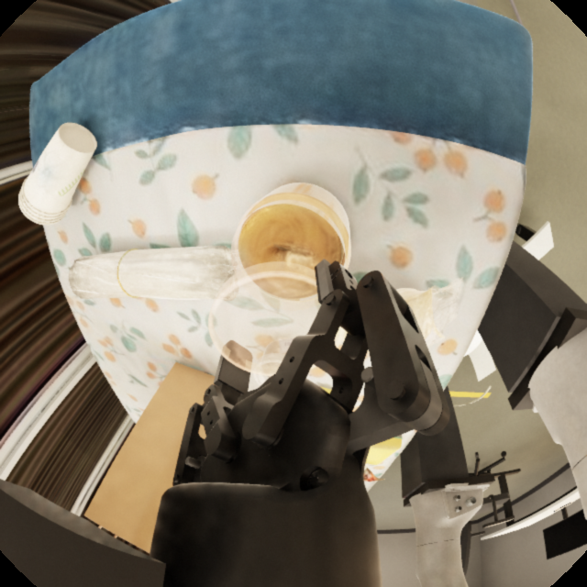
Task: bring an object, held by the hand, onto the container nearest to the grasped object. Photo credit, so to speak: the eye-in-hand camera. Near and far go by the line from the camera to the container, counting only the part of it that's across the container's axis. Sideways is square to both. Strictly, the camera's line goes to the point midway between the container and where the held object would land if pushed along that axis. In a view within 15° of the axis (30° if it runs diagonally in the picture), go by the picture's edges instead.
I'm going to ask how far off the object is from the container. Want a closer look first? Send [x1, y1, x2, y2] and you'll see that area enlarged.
[90, 170, 340, 420]
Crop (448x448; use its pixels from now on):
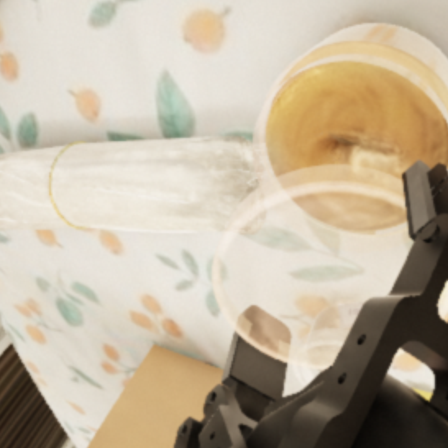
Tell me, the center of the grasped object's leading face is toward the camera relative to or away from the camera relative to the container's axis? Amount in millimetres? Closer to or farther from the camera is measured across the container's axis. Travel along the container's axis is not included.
Away, 28.5 mm
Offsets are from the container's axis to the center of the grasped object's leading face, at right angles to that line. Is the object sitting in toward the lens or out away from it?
out
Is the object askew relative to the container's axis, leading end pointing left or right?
Left
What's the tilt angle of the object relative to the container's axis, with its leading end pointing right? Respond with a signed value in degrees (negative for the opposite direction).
-13
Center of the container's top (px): (355, 151)
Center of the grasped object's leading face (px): (336, 272)
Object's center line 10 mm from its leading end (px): (336, 291)
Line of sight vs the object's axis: 39°
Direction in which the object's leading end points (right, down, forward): [-0.05, -0.54, 0.84]
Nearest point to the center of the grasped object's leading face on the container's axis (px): (334, 194)
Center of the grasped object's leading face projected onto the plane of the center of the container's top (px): (354, 220)
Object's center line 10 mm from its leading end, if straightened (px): (329, 290)
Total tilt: 13°
